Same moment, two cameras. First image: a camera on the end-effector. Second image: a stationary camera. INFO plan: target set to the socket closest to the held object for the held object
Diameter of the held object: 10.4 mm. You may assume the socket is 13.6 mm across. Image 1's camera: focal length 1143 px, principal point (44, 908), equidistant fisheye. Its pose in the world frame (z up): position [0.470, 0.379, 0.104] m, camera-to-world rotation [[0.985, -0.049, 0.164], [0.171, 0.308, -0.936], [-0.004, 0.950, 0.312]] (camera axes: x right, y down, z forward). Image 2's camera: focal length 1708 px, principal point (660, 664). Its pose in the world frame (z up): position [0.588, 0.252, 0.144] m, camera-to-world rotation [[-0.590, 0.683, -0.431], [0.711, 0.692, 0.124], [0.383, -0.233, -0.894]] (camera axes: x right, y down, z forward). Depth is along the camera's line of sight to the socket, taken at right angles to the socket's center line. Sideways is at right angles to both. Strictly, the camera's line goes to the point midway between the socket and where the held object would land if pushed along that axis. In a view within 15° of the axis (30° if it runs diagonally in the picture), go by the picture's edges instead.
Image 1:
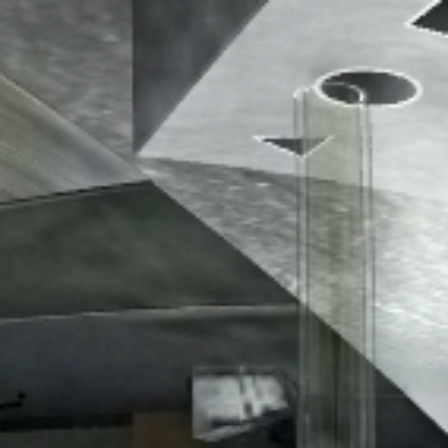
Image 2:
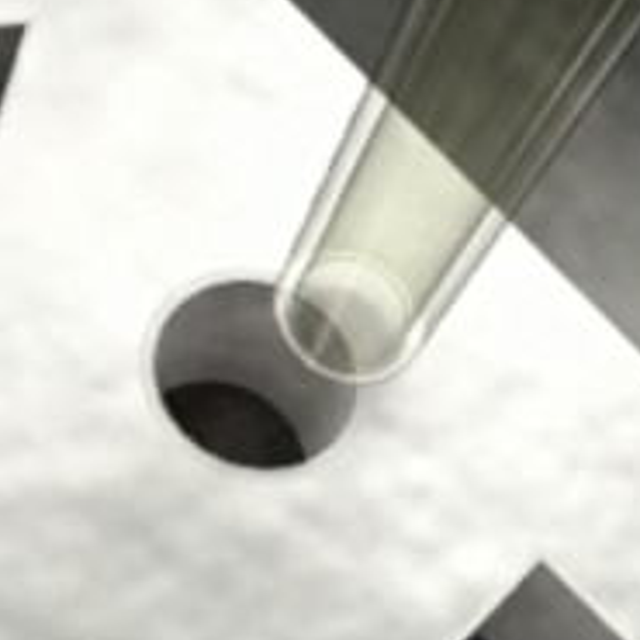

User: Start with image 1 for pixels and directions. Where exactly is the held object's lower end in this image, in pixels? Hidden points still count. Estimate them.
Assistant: (331, 95)

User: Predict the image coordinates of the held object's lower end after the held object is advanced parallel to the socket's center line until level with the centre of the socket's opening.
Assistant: (330, 77)

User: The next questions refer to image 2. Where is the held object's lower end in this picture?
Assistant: (348, 315)

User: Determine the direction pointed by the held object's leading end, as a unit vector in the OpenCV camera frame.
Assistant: [-0.40, 0.23, 0.89]

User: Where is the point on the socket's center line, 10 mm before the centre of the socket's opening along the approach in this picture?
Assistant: (285, 312)

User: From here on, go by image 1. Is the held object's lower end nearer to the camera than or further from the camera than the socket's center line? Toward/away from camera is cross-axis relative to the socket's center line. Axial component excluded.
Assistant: Nearer

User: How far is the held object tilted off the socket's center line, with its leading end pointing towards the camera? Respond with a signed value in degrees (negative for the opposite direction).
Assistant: -0.9

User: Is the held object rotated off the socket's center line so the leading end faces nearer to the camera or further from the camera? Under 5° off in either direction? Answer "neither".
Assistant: neither

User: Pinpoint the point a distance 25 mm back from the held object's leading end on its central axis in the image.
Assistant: (335, 258)

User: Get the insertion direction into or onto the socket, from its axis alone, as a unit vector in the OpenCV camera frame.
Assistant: [0.00, -0.95, -0.31]

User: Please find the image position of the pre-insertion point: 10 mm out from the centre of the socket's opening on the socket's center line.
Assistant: (370, 150)

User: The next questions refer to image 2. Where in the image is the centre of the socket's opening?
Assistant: (257, 373)

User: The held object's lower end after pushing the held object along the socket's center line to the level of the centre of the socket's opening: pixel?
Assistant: (339, 333)

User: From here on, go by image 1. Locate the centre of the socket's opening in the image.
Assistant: (368, 88)

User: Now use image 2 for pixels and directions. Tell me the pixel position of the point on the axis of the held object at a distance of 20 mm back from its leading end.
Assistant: (430, 173)

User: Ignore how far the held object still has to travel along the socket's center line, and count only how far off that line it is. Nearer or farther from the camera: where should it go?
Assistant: nearer

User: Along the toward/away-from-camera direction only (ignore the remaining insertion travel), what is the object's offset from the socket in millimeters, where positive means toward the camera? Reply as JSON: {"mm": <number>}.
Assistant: {"mm": -5.6}
